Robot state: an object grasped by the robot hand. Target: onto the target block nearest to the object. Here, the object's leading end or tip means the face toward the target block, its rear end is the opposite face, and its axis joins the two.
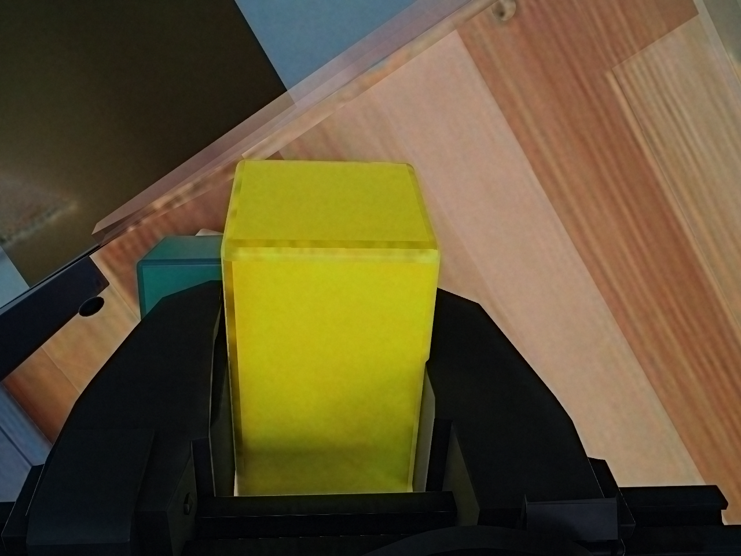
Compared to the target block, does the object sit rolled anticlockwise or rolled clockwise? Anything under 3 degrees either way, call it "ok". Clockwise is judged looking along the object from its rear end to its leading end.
ok

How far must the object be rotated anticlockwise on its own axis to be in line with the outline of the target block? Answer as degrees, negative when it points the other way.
1

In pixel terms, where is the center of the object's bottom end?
x=323, y=316

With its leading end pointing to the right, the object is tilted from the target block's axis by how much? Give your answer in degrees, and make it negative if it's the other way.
-5

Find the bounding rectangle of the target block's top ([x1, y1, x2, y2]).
[133, 258, 275, 389]

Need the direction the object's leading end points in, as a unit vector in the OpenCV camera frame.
[-0.07, -0.52, 0.85]

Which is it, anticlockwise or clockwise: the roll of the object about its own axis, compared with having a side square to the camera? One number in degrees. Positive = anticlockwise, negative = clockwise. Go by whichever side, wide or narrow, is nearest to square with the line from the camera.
-2

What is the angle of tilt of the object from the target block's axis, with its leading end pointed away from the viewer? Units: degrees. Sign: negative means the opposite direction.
-17

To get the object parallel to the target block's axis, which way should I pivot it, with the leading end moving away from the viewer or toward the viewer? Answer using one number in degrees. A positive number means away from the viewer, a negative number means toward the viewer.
17

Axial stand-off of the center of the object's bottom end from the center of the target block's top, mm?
28.7 mm

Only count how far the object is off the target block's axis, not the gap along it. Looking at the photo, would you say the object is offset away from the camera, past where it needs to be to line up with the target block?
No

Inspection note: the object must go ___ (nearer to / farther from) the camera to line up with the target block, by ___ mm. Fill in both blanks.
Farther from, 16.9 mm

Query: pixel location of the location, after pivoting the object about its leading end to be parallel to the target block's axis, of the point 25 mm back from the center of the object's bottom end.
x=325, y=366

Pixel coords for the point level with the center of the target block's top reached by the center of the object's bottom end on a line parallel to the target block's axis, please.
x=322, y=277

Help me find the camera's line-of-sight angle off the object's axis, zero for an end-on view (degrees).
34 degrees

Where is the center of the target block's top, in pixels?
x=206, y=325
